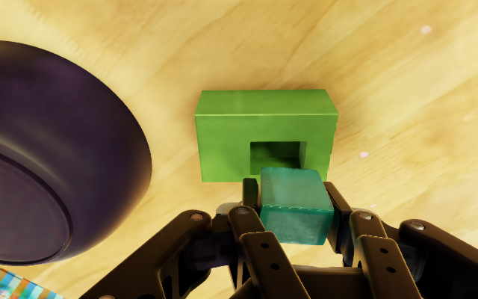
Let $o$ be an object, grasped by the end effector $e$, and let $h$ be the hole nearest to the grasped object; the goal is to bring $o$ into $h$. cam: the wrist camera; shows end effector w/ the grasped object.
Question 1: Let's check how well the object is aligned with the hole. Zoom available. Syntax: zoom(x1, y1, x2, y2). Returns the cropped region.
zoom(210, 100, 360, 250)
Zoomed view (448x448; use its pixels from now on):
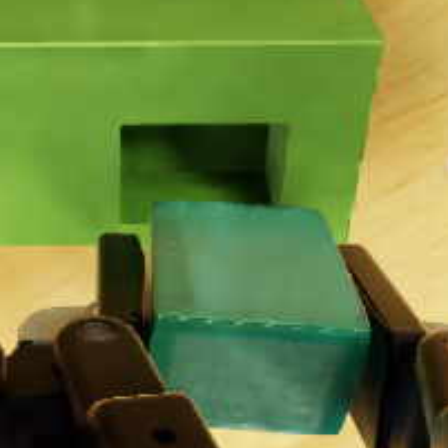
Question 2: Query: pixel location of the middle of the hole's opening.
(201, 176)
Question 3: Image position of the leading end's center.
(228, 255)
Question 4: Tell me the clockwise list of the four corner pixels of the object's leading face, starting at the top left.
(149, 194), (326, 206), (301, 311), (137, 299)
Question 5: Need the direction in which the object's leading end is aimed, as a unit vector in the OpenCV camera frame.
[0.03, -0.50, 0.87]
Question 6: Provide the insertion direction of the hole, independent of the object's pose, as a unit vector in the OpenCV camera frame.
[0.02, -0.56, 0.83]
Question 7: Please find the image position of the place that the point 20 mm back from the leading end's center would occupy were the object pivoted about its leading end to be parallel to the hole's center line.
(241, 331)
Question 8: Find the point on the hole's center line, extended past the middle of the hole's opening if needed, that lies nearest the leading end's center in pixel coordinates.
(212, 249)
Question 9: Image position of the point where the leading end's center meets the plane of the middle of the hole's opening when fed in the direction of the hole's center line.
(216, 182)
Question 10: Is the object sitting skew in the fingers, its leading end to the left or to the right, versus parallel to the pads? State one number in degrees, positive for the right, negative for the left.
1
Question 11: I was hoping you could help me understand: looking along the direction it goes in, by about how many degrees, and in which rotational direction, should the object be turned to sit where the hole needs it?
5° counterclockwise
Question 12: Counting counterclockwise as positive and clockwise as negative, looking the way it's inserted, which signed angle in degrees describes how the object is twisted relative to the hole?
-5°
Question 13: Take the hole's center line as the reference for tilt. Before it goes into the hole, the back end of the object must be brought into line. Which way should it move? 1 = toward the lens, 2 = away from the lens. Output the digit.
2
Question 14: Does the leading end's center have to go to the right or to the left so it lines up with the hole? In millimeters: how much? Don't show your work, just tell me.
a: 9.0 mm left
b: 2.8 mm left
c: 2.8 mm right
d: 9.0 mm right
b
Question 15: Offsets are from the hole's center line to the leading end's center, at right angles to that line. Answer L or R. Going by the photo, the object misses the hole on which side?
R
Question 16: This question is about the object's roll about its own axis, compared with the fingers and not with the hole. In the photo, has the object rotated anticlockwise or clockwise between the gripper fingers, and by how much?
It has rotated 2° clockwise between the fingers.
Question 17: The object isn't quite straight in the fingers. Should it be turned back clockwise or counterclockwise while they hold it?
It should be turned back counterclockwise, 2 degrees.
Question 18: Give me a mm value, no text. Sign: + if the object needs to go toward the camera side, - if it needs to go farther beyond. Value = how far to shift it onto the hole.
2.1
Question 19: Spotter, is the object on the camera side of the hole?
No
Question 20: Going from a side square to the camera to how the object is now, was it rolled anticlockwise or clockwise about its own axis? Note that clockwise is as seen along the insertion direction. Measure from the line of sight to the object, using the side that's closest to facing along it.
Clockwise
